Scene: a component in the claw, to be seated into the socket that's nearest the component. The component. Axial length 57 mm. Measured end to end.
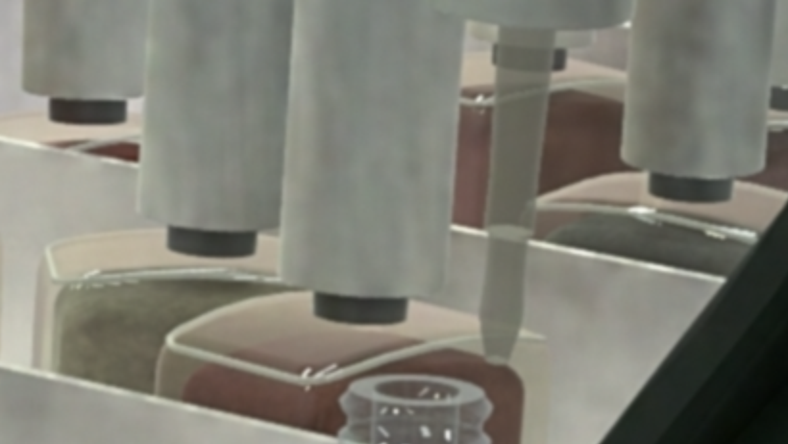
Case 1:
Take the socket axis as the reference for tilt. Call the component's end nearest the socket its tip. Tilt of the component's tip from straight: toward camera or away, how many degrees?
Away, 3°
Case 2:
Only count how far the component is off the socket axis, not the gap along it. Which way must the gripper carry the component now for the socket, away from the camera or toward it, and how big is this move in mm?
Away from the camera, 2 mm.
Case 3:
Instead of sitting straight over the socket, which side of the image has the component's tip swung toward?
Left
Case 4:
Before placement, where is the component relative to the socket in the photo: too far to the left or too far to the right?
It's too far to the right.
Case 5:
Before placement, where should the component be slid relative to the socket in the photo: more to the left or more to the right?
It should be slid more to the left.
